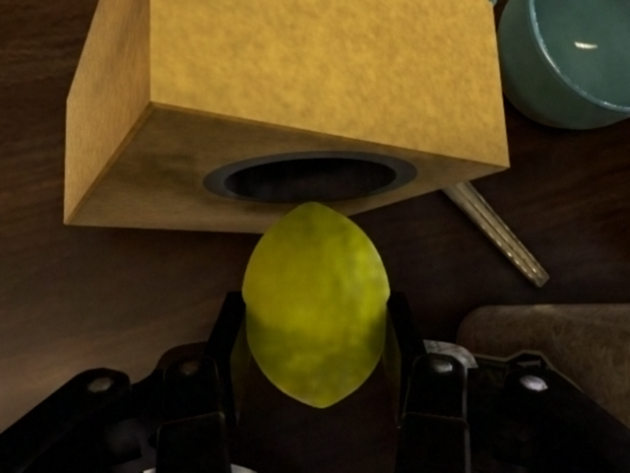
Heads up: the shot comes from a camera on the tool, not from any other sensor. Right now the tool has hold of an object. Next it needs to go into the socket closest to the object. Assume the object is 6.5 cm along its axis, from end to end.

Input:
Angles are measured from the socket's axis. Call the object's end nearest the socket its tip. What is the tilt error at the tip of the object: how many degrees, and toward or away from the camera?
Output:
8.0° toward the camera
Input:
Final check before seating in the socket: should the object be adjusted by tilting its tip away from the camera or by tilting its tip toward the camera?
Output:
It should be adjusted by tilting its tip 8.0° away from the camera.
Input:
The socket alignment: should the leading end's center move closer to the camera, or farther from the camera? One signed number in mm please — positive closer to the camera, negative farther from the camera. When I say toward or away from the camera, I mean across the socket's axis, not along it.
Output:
15.0
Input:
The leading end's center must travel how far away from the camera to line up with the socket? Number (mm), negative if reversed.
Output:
-15.0
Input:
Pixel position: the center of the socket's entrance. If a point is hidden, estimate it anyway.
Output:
(310, 182)
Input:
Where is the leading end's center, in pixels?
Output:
(310, 201)
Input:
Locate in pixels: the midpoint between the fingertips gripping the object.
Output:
(316, 317)
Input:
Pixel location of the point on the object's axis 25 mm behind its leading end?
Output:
(314, 280)
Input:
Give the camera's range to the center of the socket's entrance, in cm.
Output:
13.9 cm
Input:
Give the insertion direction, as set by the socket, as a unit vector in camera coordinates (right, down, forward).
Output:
[-0.05, -0.99, 0.14]
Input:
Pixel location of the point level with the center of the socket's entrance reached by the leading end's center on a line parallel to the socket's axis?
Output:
(310, 194)
